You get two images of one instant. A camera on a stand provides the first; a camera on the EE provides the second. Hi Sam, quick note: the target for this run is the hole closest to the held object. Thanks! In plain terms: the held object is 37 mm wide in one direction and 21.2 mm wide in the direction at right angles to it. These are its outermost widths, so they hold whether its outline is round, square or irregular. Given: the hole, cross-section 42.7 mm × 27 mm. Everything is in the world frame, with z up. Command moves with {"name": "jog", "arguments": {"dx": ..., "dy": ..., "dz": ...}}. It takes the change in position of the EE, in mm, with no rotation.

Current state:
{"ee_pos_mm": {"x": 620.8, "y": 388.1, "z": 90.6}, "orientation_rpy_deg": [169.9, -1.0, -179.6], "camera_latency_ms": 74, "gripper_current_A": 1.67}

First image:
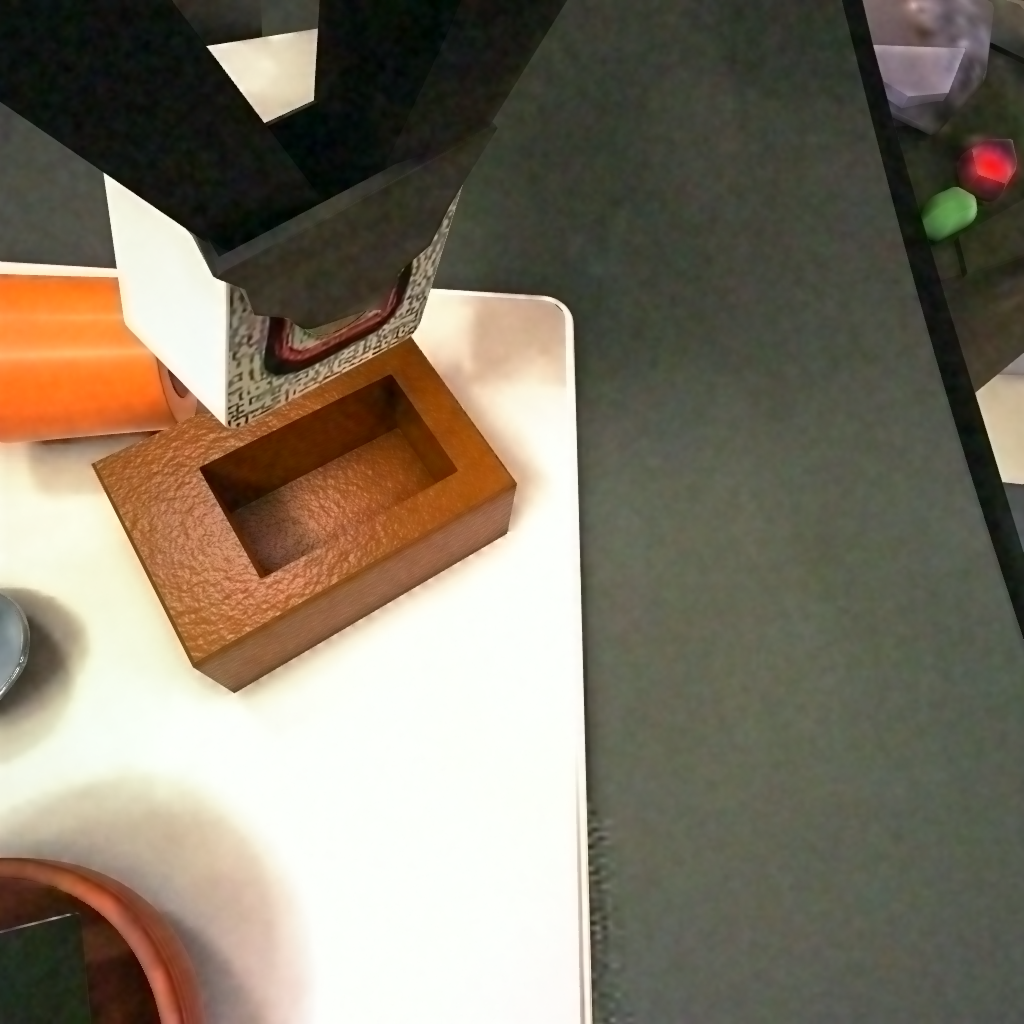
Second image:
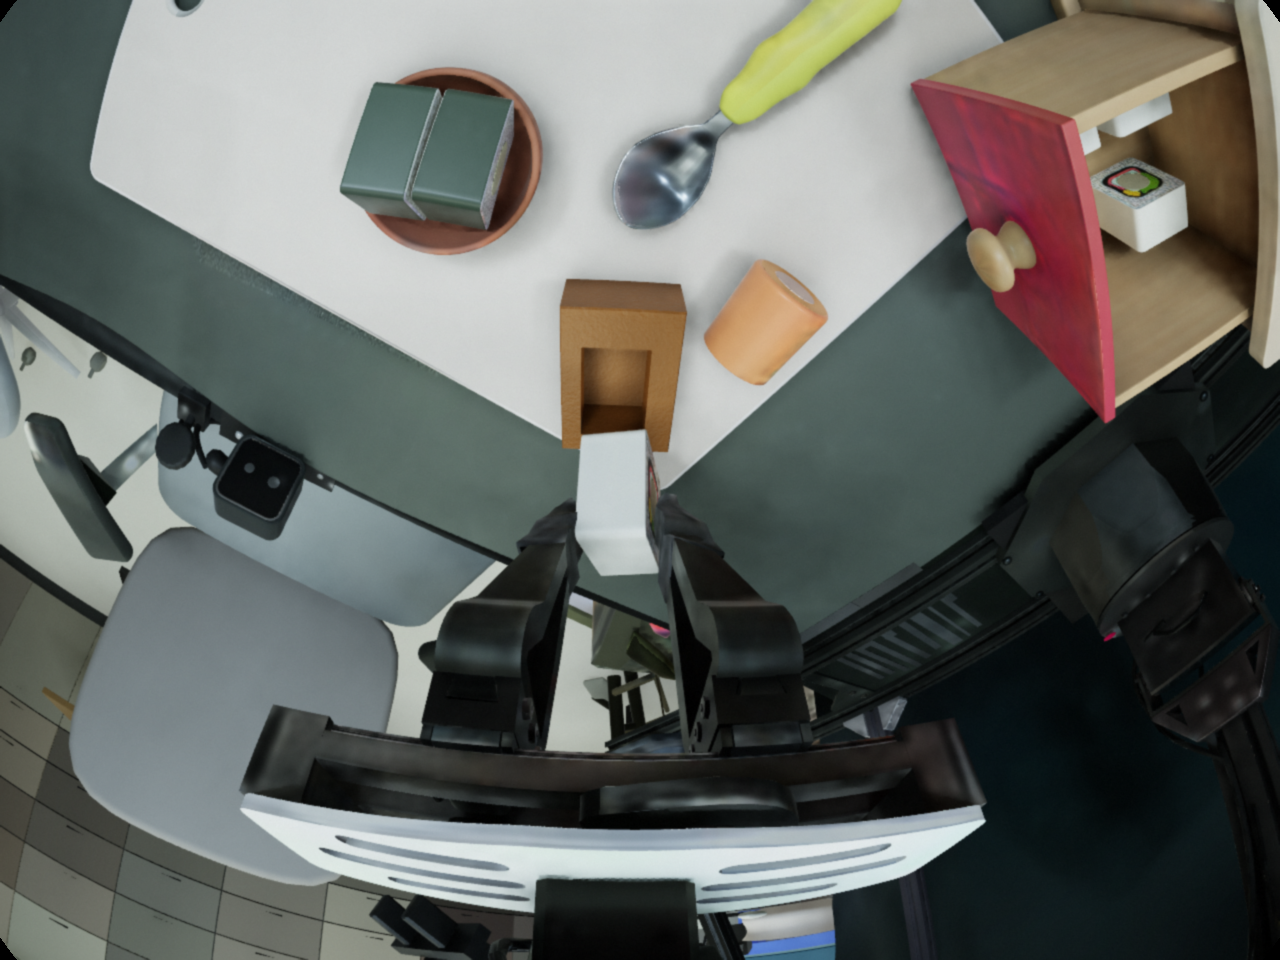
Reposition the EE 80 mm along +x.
{"name": "jog", "arguments": {"dx": 80.0, "dy": 0.0, "dz": 0.0}}
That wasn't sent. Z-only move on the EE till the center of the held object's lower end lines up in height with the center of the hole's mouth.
{"name": "jog", "arguments": {"dx": 0.0, "dy": 0.0, "dz": -37.9}}
